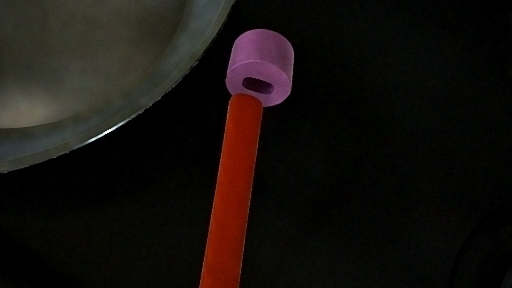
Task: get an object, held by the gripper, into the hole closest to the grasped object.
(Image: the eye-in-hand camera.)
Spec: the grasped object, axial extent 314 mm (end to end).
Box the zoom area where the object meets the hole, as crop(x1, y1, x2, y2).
crop(140, 20, 340, 220)
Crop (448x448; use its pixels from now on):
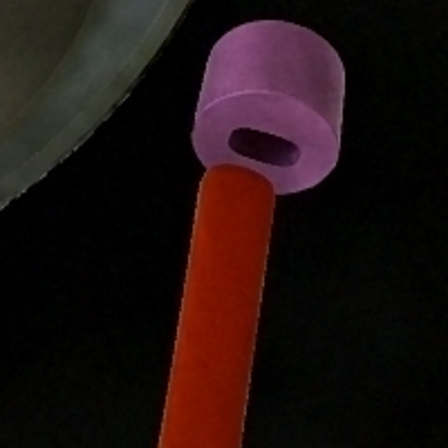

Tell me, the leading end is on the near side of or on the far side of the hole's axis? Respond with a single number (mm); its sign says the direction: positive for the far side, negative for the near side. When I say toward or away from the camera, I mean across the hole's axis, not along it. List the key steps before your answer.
Leading end at (240, 171), hole at (264, 147)
Gap along the axis ≈ 14.3 mm
Pushed straight in, it lands at (248, 124)
Its miss has a component of 20.5 px to the near side
Scale that way ≈ 2.98 px/mm
Offset = 20.5 / 2.98 = 6.9 mm
=> -6.9
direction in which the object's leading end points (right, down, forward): [0.10, -0.85, 0.52]
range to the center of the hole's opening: 18.0 cm
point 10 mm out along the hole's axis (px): (259, 180)
